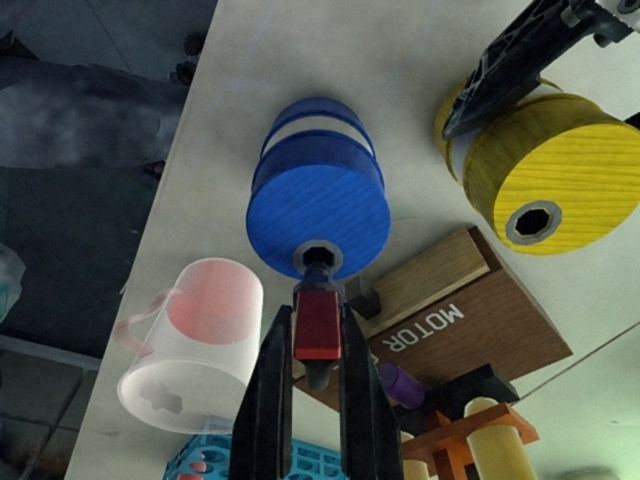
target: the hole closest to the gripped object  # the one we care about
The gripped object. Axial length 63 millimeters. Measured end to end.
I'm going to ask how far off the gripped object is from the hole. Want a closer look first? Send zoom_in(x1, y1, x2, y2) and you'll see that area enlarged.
zoom_in(220, 220, 390, 390)
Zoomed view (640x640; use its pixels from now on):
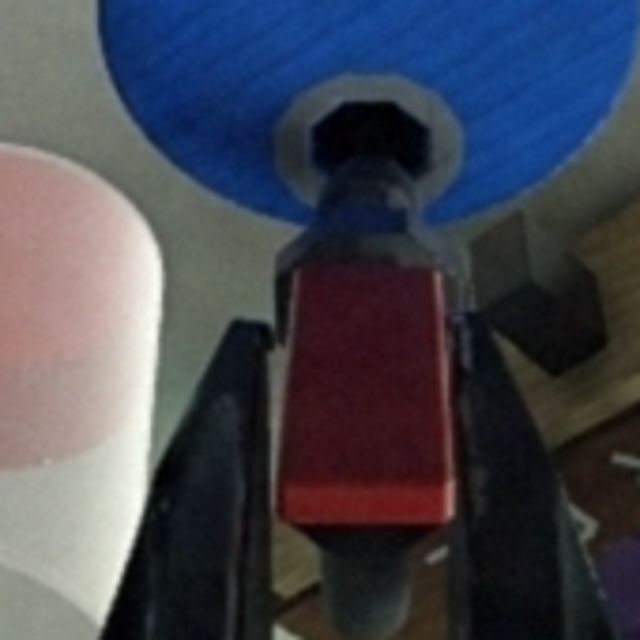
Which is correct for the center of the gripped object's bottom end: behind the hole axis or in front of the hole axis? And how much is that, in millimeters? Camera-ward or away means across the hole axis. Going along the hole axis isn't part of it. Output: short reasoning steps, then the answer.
Leading end at (370, 189), hole at (368, 150)
Gap along the axis ≈ 2.8 mm
Pushed straight in, it lands at (369, 174)
Its miss has a component of 24.0 px away from the viewer
Scale that way ≈ 6.56 px/mm
Offset = 24.0 / 6.56 = 3.7 mm
Final answer: 3.7 mm behind
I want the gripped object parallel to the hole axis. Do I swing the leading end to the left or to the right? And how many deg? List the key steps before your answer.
Leading end at (370, 189)
50 mm back along its center line: (365, 498)
If it were straight, that would be at (372, 564)
The difference has a component of 6.5 px to the left
At about 11.64 px/mm, that's 6.5 / 11.64 = 0.6 mm
Its rear end leans asin(0.6 / 50) = 1° that way, so its leading end points to the right
Final answer: 1° left
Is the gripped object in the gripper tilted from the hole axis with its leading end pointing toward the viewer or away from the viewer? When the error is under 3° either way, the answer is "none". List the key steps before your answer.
If it were straight, the gripped object would be seen about 41° from end-on
It's seen about 31° from end-on
Its rear end leans 41 - 31 = 10° toward the viewer, so its leading end points away from the viewer
Final answer: Away
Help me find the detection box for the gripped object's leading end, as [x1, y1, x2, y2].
[325, 150, 414, 226]
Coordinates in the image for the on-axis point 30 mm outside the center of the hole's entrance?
(369, 341)
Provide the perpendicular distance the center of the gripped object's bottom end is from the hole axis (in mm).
3.7
